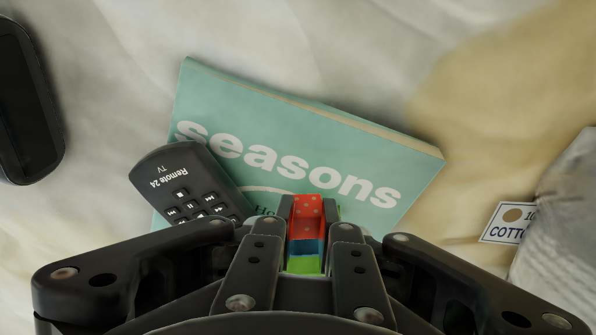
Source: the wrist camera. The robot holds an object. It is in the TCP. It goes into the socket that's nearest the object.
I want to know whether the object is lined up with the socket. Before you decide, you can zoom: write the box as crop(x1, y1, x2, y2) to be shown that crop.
crop(270, 180, 380, 290)
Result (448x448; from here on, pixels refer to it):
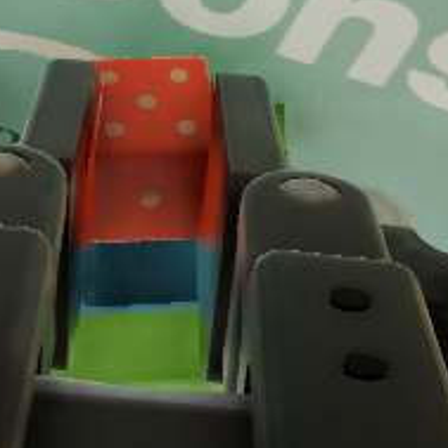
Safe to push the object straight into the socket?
Not yet. Tilt the object's back end 16° to the left and 9° toward the viewer, pivoting on its leading end. Twist it 7° clockwise, as seen from its back end. Move the object 1.0 mm to the left and 3.4 mm away from the viewer. Then push it straight in.
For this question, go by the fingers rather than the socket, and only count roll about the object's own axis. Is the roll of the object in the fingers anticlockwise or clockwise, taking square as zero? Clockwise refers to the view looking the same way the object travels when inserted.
anticlockwise
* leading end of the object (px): (140, 193)
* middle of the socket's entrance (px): (149, 240)
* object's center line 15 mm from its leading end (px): (146, 108)
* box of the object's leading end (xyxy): [71, 143, 213, 247]
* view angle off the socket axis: 27°
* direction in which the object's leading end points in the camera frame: [-0.04, 0.77, 0.63]
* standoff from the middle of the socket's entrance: 19.6 mm
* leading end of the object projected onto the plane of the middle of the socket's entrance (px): (163, 259)
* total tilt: 18°
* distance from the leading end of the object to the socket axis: 3.5 mm
